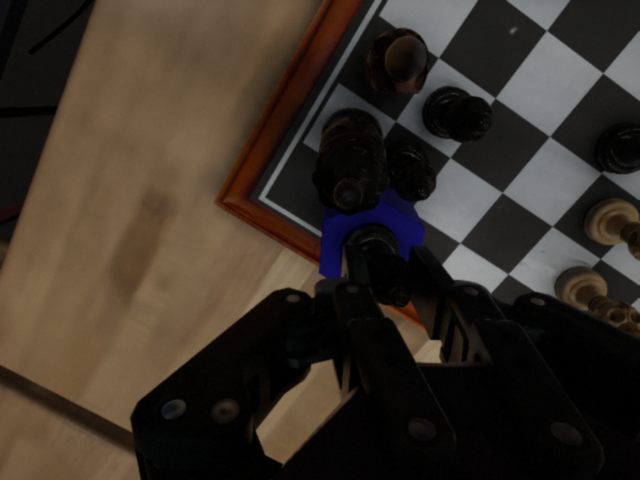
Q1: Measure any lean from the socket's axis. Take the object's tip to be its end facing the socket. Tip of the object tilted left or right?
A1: Left
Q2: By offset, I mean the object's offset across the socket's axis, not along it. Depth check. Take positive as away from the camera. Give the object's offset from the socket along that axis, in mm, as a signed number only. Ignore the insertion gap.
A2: -1.0
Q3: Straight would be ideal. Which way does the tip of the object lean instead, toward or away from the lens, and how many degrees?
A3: Away from the lens, 9°
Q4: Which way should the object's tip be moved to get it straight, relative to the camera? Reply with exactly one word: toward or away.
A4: toward
